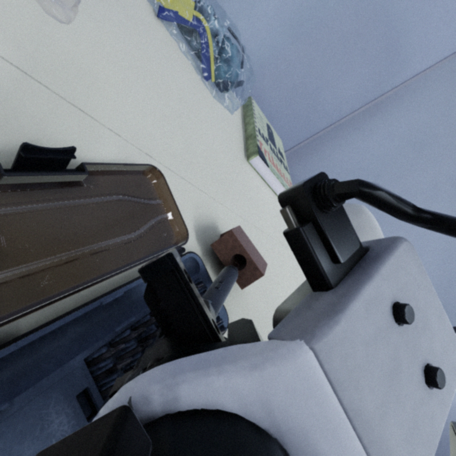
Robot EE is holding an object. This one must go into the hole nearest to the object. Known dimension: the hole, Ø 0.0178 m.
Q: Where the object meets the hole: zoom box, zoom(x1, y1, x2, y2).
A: zoom(180, 220, 280, 320)
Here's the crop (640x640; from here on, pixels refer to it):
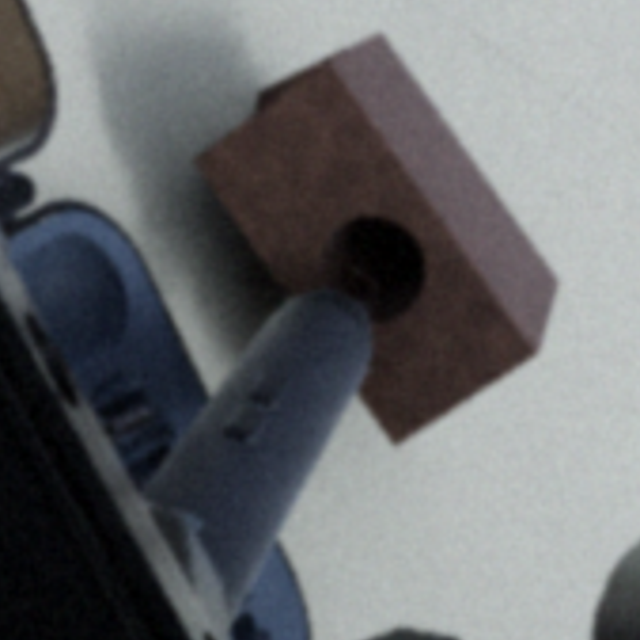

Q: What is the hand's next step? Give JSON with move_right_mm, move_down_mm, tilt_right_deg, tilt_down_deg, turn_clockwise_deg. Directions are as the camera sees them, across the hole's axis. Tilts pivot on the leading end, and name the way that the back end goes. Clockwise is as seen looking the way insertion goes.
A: {"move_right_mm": 2.9, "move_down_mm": -3.4, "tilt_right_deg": 2, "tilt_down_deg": -6, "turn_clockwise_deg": 0}

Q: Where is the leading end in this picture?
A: (351, 292)

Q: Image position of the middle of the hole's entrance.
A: (371, 269)

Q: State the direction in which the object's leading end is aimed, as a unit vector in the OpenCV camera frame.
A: [0.25, -0.21, 0.95]

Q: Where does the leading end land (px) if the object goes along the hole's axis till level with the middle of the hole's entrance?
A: (353, 289)
